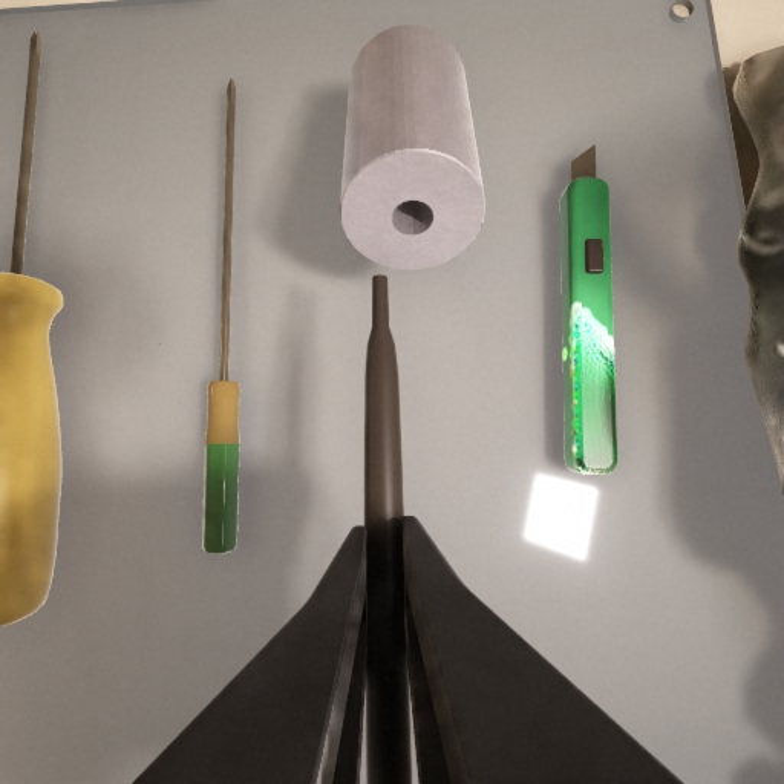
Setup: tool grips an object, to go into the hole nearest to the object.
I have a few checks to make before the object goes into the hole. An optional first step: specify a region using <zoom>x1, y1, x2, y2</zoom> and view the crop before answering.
<zoom>240, 150, 480, 390</zoom>
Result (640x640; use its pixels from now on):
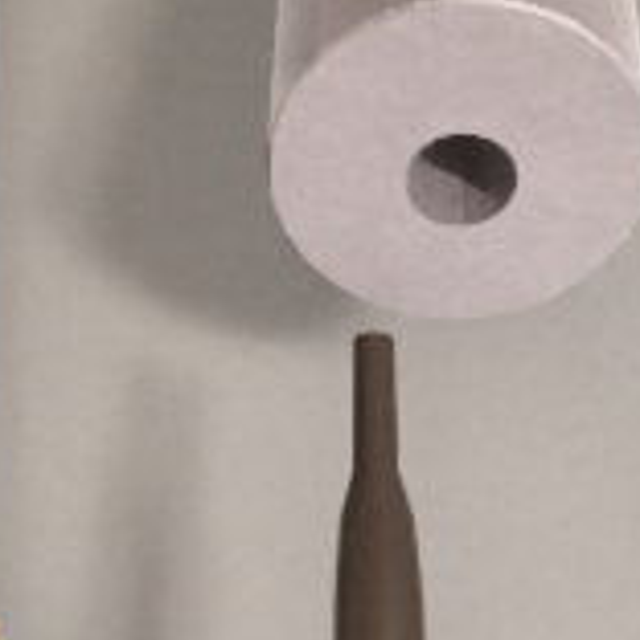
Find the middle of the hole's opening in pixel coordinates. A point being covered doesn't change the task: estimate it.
(460, 181)
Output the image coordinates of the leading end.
(373, 341)
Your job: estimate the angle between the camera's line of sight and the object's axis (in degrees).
64.4 deg
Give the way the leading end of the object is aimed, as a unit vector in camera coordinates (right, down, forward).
[-0.02, -0.98, 0.21]
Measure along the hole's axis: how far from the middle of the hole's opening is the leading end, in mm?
12.8 mm
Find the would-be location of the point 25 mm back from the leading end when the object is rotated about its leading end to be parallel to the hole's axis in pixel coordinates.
(371, 559)
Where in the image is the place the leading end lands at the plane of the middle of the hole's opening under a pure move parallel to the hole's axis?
(374, 246)
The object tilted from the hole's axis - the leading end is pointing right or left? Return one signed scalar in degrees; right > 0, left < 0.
-0.6
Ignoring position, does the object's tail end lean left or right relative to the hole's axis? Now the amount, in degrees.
Right, 0.6 deg
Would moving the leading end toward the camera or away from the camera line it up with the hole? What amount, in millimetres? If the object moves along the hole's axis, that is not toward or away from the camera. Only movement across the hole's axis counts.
Toward, 7.7 mm
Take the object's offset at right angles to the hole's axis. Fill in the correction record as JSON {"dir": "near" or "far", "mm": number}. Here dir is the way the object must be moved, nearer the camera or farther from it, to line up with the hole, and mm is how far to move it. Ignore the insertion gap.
{"dir": "near", "mm": 7.7}
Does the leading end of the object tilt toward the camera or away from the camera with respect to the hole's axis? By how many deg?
Toward, 18.2 deg
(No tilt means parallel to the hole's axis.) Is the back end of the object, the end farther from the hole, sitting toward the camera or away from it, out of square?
Away from it
